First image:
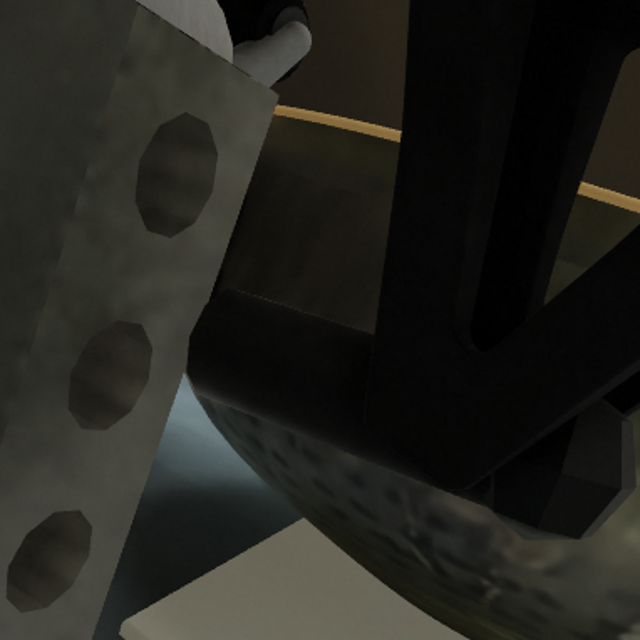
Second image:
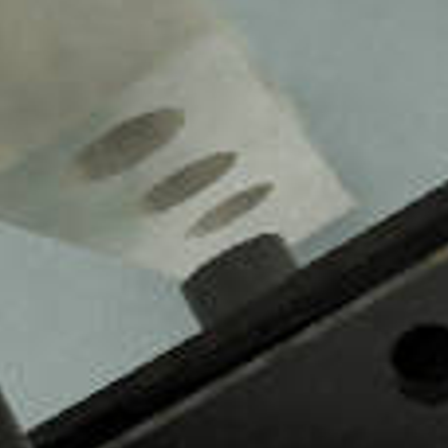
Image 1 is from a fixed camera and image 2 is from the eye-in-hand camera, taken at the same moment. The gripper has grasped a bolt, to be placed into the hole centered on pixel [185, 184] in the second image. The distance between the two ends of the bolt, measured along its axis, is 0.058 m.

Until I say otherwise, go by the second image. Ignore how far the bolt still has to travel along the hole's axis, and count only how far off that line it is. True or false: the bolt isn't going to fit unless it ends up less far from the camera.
False
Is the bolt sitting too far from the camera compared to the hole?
No
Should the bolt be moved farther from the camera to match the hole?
Yes
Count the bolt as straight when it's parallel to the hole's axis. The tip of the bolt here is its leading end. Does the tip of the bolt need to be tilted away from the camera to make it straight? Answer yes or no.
no
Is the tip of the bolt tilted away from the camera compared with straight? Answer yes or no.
yes
